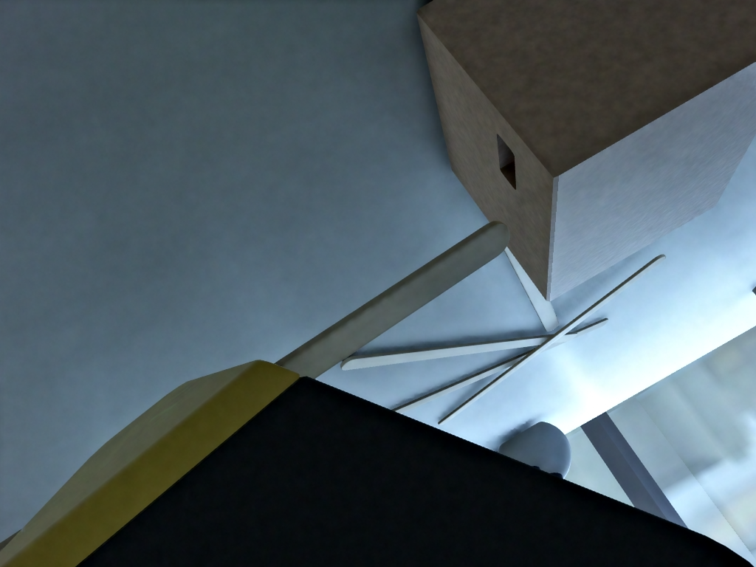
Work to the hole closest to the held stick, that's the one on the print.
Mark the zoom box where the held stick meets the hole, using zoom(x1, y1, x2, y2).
zoom(330, 70, 610, 350)
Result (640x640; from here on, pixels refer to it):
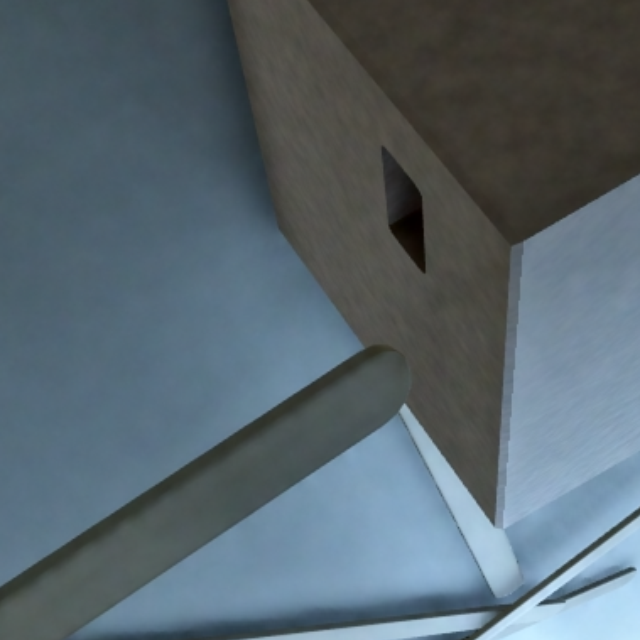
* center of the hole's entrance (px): (404, 212)
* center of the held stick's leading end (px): (406, 366)
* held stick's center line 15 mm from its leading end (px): (233, 480)
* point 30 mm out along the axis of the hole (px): (2, 445)
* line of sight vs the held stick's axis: 66.5°
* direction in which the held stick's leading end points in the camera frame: [0.82, -0.54, 0.18]
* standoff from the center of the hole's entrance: 3.2 mm
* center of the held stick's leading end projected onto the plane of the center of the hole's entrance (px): (446, 343)
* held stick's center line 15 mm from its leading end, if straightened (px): (220, 473)
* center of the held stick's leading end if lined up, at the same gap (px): (361, 237)
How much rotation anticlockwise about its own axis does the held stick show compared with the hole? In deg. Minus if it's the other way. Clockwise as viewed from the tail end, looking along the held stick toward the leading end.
+21.2
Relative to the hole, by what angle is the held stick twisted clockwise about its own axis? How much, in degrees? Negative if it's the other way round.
-21.2
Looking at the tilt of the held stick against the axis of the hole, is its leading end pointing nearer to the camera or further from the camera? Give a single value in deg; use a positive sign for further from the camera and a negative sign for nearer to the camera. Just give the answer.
+11.2
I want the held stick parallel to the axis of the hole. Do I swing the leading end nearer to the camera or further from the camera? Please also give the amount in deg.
11.2° nearer
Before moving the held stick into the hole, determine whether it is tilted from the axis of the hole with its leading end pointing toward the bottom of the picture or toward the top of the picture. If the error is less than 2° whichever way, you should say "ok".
up
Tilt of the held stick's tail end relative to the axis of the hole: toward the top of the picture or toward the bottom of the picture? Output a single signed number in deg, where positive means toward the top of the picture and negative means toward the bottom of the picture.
-2.8
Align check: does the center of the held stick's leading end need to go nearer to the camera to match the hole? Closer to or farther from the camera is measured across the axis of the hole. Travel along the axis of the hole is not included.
yes
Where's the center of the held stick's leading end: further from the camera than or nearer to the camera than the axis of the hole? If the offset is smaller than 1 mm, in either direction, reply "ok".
further
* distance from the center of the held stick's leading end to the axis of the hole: 11.6 mm
